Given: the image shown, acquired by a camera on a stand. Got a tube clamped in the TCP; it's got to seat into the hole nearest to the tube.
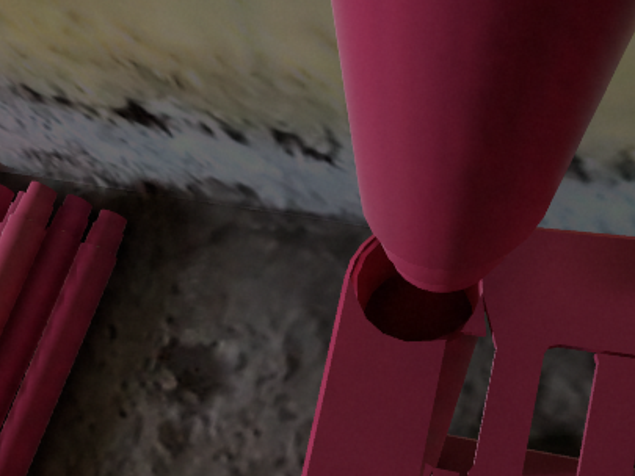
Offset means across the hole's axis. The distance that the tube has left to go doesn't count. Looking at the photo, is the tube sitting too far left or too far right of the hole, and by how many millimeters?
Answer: Too far right, 4 mm
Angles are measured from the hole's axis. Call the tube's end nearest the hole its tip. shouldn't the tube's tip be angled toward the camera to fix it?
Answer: yes
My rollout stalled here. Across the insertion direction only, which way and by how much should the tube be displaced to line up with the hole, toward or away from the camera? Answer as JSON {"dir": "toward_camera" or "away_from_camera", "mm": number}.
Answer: {"dir": "toward_camera", "mm": 4}
